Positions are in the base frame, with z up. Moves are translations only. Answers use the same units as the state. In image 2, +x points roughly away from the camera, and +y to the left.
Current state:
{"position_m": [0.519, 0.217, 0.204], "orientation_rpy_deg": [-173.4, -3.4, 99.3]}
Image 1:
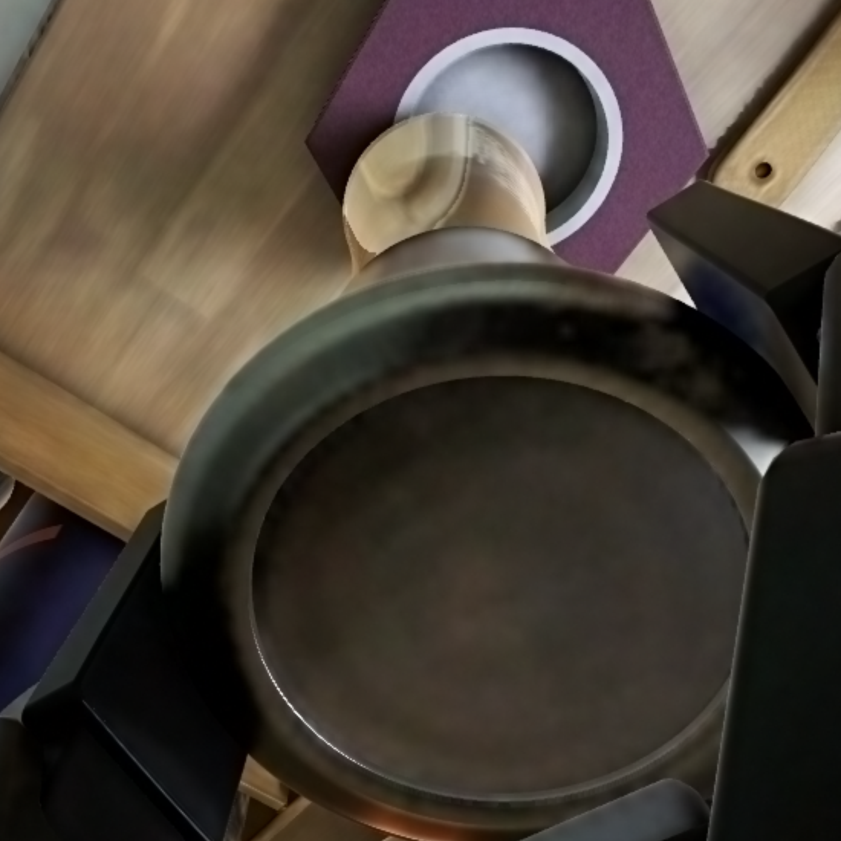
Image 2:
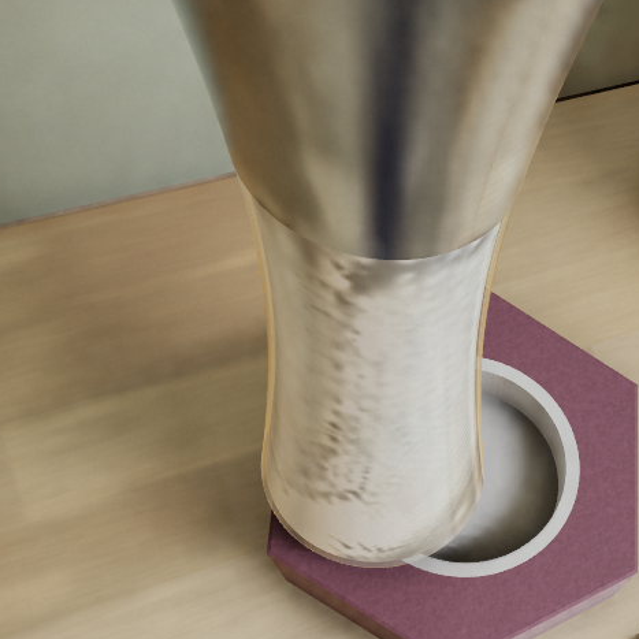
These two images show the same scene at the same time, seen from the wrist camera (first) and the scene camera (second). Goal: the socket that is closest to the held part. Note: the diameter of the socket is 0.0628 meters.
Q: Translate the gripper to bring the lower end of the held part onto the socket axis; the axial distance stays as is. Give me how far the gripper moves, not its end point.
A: [0.008, -0.025, 0.000]
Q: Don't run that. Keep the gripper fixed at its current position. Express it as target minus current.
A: [0.000, 0.000, 0.000]
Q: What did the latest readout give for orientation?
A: [-173.4, -3.4, 99.3]
